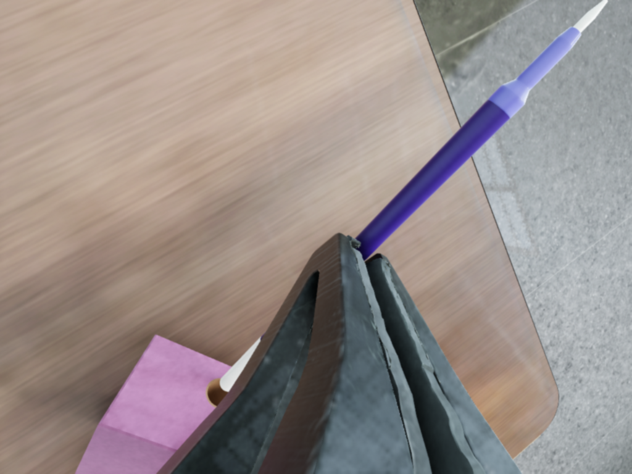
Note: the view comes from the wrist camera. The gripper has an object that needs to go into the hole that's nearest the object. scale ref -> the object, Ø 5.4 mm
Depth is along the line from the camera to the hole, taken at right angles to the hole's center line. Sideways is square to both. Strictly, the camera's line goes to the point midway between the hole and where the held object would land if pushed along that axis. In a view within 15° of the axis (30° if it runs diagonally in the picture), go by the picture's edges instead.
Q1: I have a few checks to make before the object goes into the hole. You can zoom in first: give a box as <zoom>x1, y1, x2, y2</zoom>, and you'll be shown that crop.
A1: <zoom>180, 340, 280, 440</zoom>
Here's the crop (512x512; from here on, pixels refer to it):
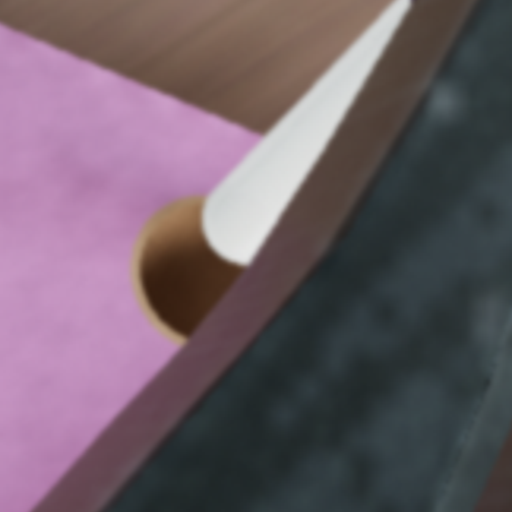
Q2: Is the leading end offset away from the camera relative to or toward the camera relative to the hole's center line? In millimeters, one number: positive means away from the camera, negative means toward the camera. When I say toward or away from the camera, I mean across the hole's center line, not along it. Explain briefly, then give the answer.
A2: Leading end at x=241, y=222, hole at x=210, y=271
Gap along the axis ≈ 1.0 mm
Pushed straight in, it lands at x=235, y=230
Its miss has a component of 48.1 px away from the camera
Scale that way ≈ 14.47 px/mm
Offset = 48.1 / 14.47 = 3.3 mm
So: +3.3
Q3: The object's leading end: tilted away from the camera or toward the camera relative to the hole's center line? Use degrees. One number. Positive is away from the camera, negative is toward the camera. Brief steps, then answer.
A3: If it were straight, the object would be seen about 36° from end-on
It's seen about 36° from end-on
Its back end leans 36 - 36 = 0°
So: 0
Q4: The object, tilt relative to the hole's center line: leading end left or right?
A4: Left
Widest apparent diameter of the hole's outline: 144 px
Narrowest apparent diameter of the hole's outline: 133 px
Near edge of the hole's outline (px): x=168, y=327
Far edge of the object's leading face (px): x=264, y=192
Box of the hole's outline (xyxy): [140, 203, 277, 343]
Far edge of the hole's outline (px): x=249, y=219
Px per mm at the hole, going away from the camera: 14.9
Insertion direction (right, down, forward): [-0.52, 0.73, 0.44]
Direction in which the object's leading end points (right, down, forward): [-0.59, 0.67, 0.45]
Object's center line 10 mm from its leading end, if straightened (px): x=306, y=135
